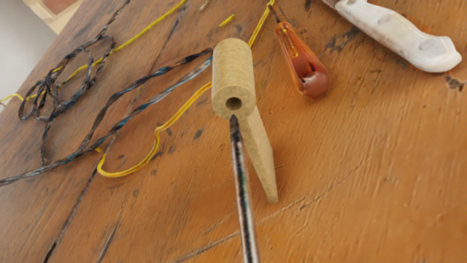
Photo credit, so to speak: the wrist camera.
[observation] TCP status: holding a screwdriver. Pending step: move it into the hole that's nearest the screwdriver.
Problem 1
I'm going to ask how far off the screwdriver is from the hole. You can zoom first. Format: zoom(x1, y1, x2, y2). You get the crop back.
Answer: zoom(200, 60, 300, 160)
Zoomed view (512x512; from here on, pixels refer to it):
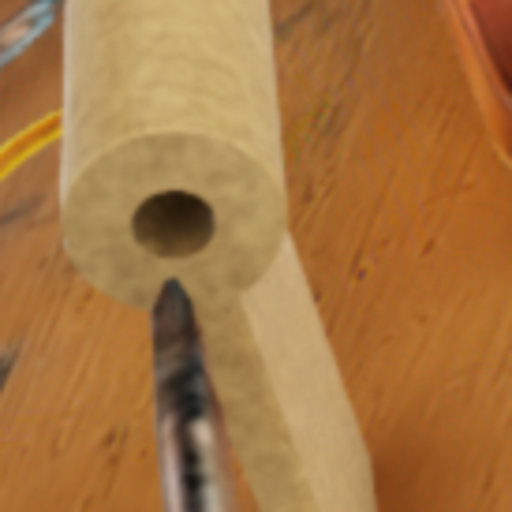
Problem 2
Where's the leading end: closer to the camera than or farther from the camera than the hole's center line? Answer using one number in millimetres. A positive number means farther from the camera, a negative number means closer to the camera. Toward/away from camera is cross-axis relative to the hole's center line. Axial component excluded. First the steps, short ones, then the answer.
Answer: Leading end at [172, 281], hole at [173, 224]
Gap along the axis ≈ 7.9 mm
Pushed straight in, it lands at [170, 224]
Its miss has a component of 0.2 px closer to the camera
Scale that way ≈ 9.79 px/mm
Offset = 0.2 / 9.79 = 0.0 mm
Answer: 0.0
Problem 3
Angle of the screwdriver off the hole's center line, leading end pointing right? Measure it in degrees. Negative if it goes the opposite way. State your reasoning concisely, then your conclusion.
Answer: Leading end at [172, 281]
20 mm back along its center line: [193, 446]
If it were straight, that would be at [176, 442]
The difference has a component of 16.7 px right
At about 13.33 px/mm, that's 16.7 / 13.33 = 1.3 mm
Its back end leans asin(1.3 / 20) = 4° that way, so its leading end points left
Answer: -4
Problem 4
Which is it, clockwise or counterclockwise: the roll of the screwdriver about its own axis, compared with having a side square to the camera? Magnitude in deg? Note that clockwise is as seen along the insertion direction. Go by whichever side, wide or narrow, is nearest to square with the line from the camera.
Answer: Counterclockwise, 12°
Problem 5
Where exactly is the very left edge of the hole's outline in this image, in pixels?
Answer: [131, 226]
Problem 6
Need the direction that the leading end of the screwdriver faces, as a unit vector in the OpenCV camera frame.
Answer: [-0.08, -0.64, 0.76]
